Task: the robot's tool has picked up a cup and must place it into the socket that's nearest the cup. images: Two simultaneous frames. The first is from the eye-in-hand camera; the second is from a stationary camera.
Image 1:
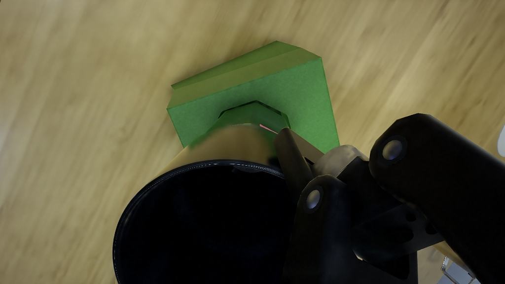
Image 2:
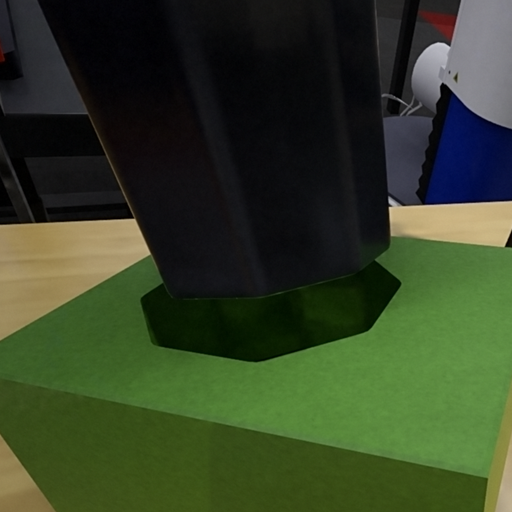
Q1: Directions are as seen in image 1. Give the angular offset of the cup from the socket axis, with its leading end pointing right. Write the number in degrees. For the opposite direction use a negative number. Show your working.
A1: Leading end at (252, 141)
50 mm back along its center line: (247, 171)
If it were straight, that would be at (262, 176)
The difference has a component of 13.4 px left
At about 1.82 px/mm, that's 13.4 / 1.82 = 7.4 mm
Its tail end leans asin(7.4 / 50) = 9° that way, so its leading end points right
=> +9
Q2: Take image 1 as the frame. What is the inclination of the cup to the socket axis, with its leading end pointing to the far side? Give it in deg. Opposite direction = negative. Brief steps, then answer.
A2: Leading end at (252, 141)
50 mm back along its center line: (247, 171)
If it were straight, that would be at (262, 176)
The difference has a component of 8.8 px to the near side
At about 1.6 px/mm, that's 8.8 / 1.6 = 5.5 mm
Its tail end leans asin(5.5 / 50) = 6° that way, so its leading end points to the far side
=> +6
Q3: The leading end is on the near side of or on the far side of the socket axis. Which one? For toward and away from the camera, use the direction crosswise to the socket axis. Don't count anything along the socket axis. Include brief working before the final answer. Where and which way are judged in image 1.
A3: Image 1: leading end at (252, 141), socket at (251, 143)
Image 2: leading end at (279, 265), socket at (273, 290)
Let g be the gap along the axis, d the offset away from image 1's camera, and s the offset to the right in image 1
s ≈ 0.6 mm
In image 1 it looks -1.1 mm out along the axis: 0.41 g + 0.91 d = -1.1
In image 2 it looks 5.7 mm out along the axis: 0.91 g - 0.34 d - 0.24 s = 5.7
Solving: g = 5.1 mm, d = -3.5 mm
=> near side
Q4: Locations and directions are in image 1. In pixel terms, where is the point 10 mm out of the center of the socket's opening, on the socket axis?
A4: (253, 149)
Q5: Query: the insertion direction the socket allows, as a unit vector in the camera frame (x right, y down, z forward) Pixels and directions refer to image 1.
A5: [-0.12, -0.38, 0.92]
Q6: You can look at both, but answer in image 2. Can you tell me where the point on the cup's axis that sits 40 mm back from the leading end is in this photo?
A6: (230, 69)
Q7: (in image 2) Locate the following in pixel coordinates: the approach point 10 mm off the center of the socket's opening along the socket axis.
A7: (265, 251)
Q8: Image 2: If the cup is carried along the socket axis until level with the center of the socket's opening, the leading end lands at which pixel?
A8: (282, 284)
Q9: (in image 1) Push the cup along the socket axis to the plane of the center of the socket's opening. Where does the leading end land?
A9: (251, 139)
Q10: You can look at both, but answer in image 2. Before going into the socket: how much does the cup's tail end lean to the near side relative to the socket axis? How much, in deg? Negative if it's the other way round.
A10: -10
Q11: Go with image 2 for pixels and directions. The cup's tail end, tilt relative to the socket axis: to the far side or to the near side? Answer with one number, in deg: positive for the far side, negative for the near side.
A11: +10
